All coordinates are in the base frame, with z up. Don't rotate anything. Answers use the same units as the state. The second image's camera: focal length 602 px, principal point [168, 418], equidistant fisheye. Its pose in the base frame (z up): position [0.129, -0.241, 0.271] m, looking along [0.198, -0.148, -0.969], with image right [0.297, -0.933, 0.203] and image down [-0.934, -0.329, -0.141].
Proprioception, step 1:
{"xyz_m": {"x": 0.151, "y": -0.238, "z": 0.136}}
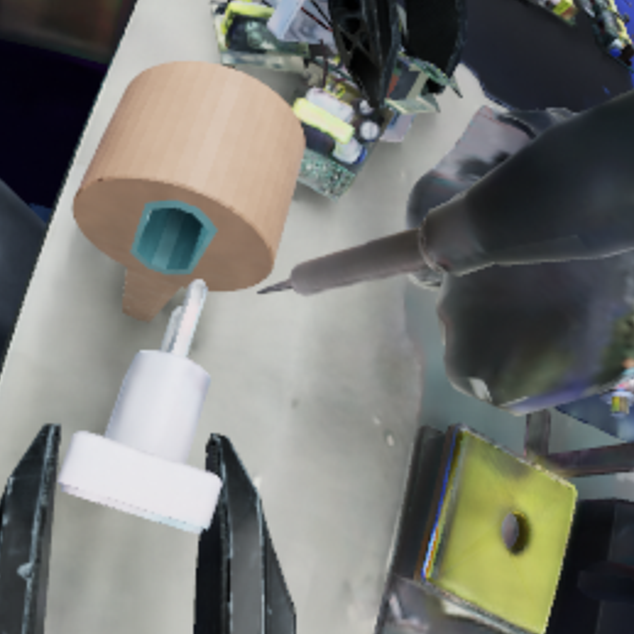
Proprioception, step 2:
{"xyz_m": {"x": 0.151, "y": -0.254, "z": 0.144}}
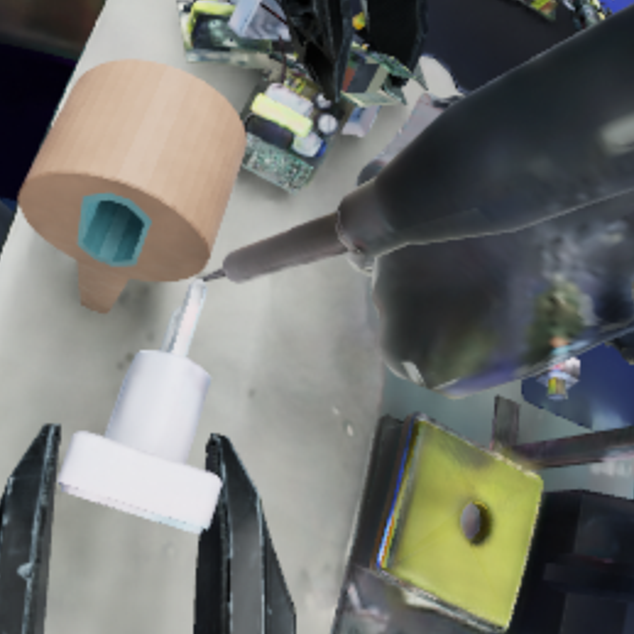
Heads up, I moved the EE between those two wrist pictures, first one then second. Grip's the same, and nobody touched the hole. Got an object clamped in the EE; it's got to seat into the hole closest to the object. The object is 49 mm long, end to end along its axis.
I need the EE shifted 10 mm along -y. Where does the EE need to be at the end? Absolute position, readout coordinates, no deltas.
{"x": 0.151, "y": -0.264, "z": 0.144}
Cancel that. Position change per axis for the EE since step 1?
{"x": 0.000, "y": -0.016, "z": 0.008}
